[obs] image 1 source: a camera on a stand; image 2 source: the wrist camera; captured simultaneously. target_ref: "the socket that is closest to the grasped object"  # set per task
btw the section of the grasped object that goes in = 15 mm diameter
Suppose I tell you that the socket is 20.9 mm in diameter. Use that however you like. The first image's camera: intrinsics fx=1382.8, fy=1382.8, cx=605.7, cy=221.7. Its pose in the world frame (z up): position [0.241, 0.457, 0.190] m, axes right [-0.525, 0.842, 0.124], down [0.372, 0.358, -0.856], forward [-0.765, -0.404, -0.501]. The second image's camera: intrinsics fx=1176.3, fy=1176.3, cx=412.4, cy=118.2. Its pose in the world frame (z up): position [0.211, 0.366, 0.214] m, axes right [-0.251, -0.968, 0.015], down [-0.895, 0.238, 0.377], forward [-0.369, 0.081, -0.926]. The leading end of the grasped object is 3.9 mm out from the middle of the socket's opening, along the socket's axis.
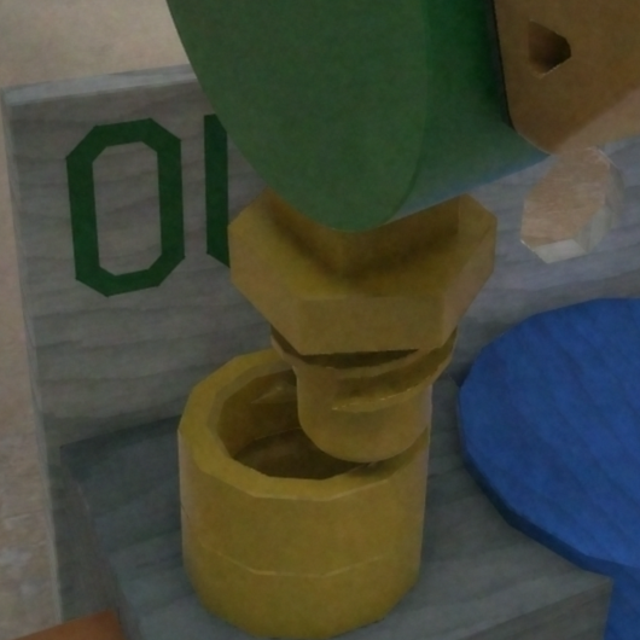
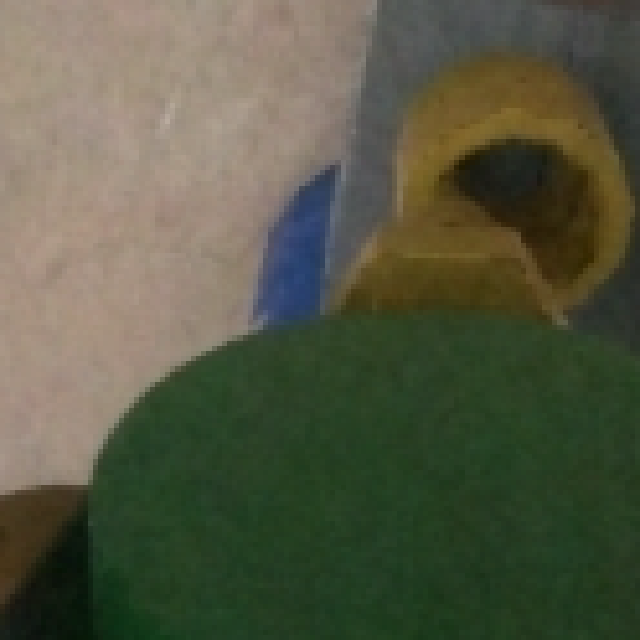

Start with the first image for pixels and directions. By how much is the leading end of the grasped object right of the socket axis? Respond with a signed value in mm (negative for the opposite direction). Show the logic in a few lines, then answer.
Leading end at (365, 421), socket at (308, 415)
Gap along the axis ≈ 3.9 mm
Pushed straight in, it lands at (363, 447)
Its miss has a component of 56.1 px right
Scale that way ≈ 8.61 px/mm
Offset = 56.1 / 8.61 = 6.5 mm
Answer: 6.5
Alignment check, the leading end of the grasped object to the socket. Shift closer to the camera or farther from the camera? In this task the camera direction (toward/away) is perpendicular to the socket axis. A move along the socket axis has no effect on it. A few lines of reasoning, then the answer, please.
The first image: leading end at (365, 421), socket at (308, 415)
The second image: leading end at (447, 249), socket at (515, 220)
Let g be the gap along the axis, d the offset away from the first image's camera, and s the offset to the right in the first image
s ≈ 6.5 mm
In the first image it looks -0.8 mm out along the axis: 0.78 g + 0.63 d - 0.02 s = -0.8
In the second image it looks -8.8 mm across the axis (right is positive): 0.67 d - 0.74 s = -8.8
Solving: g = 4.0 mm, d = -6.0 mm
Answer: farther
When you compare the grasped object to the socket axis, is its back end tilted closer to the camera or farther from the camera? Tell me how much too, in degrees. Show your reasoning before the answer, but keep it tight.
Leading end at (365, 421)
50 mm back along its center line: (365, 42)
If it were straight, that would be at (383, 18)
The difference has a component of 21.5 px closer to the camera
At about 4.16 px/mm, that's 21.5 / 4.16 = 5.2 mm
Its back end leans asin(5.2 / 50) = 6° that way, so its leading end points farther from the camera
Answer: 6 degrees closer
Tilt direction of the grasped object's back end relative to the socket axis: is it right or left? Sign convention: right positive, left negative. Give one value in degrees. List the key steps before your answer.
Leading end at (365, 421)
50 mm back along its center line: (365, 42)
If it were straight, that would be at (383, 18)
The difference has a component of 18.8 px left
At about 10.6 px/mm, that's 18.8 / 10.6 = 1.8 mm
Its back end leans asin(1.8 / 50) = 2° that way, so its leading end points right
Answer: -2
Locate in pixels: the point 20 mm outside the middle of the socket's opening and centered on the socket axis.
(311, 275)
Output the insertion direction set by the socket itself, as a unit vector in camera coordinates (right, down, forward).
[-0.12, 0.86, 0.50]
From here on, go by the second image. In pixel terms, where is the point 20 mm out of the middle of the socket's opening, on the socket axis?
(533, 304)
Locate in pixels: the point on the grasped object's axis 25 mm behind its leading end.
(442, 347)
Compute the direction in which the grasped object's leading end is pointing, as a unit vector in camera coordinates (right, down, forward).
[0.05, -0.29, 0.95]
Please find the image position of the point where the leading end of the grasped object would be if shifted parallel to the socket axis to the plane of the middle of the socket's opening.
(446, 234)
